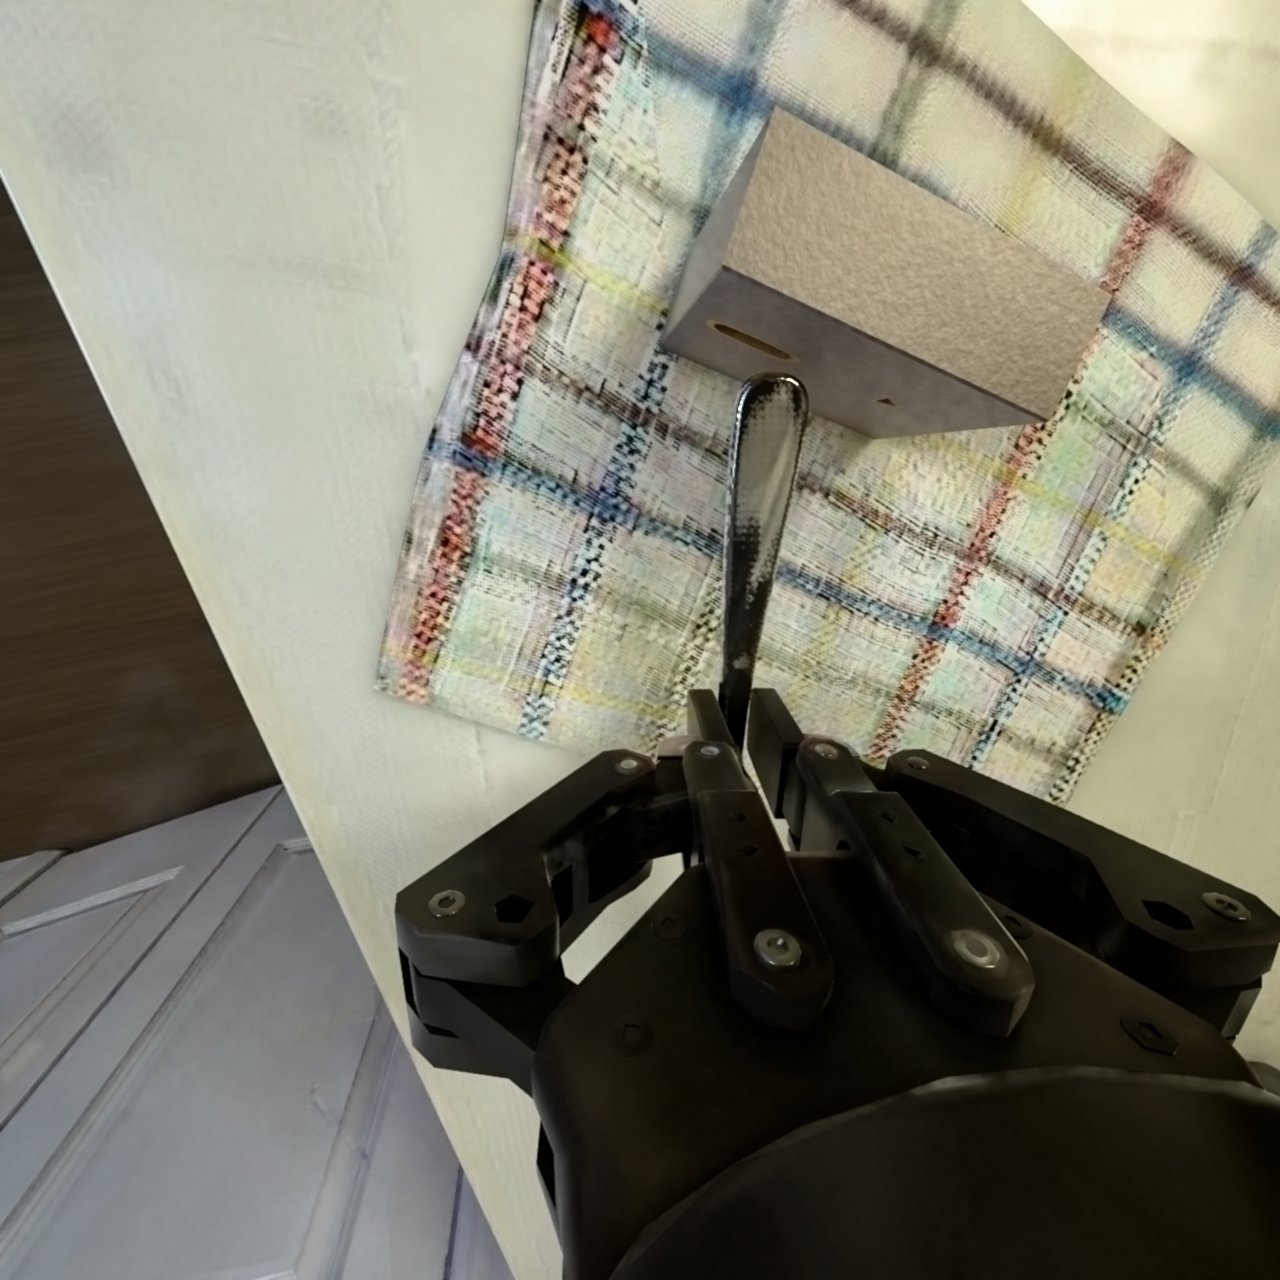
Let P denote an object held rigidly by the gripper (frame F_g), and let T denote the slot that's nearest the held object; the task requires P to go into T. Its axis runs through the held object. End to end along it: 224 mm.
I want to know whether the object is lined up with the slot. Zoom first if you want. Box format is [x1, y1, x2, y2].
[570, 280, 950, 660]
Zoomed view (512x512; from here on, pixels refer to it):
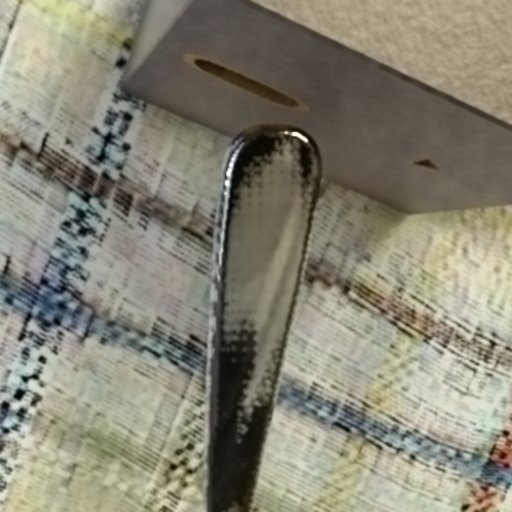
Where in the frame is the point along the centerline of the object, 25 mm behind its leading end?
(259, 267)
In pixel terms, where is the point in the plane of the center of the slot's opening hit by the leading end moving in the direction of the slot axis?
(287, 100)
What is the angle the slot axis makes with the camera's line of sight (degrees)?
73
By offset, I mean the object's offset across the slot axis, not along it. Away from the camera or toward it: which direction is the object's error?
Away from the camera.
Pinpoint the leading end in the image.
(278, 123)
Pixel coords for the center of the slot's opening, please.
(246, 83)
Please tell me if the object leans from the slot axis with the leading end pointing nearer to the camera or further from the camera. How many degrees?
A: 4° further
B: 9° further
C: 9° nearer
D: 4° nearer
C
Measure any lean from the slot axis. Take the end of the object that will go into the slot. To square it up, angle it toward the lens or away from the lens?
Away from the lens
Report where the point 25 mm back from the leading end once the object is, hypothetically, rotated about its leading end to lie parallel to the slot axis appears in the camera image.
(227, 260)
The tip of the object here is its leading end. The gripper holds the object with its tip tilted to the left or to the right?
The tip is tilted to the left.
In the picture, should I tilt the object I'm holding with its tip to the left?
No
